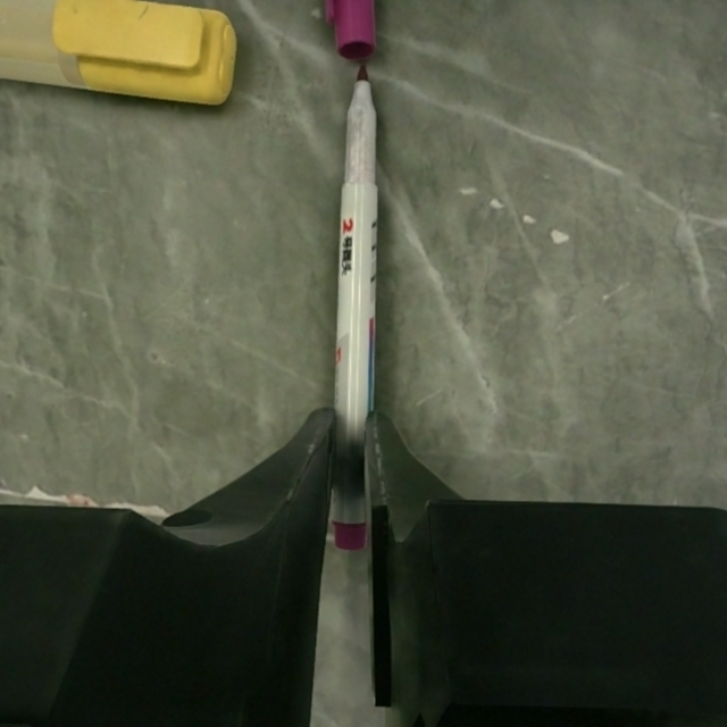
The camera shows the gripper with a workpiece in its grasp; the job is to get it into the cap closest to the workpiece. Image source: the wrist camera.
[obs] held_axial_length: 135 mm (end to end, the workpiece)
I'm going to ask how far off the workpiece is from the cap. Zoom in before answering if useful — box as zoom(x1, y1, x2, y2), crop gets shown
zoom(280, 10, 470, 200)
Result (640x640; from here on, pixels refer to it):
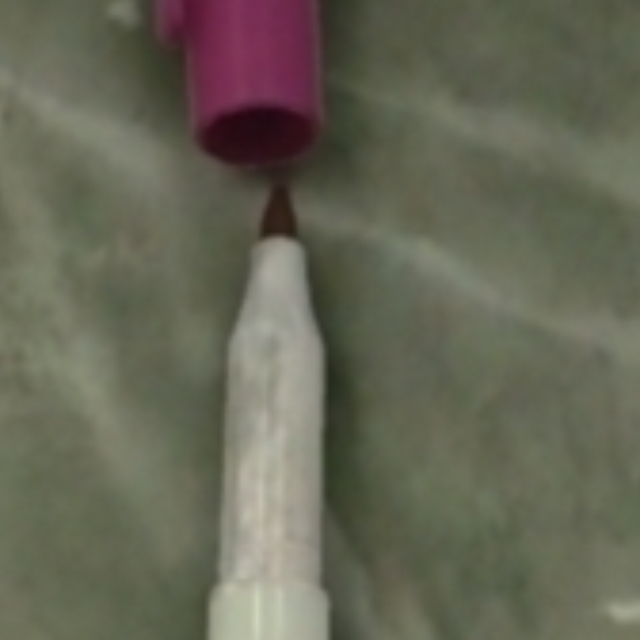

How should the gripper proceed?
Tilt the workpiece's rear end 5° right and 7° away from the camera, pivoting on its leading end. Move the workpiece 1.6 mm left and 1.7 mm towards the camera. Then guide it straight in.
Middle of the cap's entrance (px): (257, 135)
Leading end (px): (280, 186)
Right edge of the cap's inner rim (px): (313, 131)
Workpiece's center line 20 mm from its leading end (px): (274, 420)
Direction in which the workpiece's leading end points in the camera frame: [0.03, -1.00, 0.03]
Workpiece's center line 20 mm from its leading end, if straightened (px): (295, 430)
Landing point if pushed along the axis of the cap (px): (277, 144)
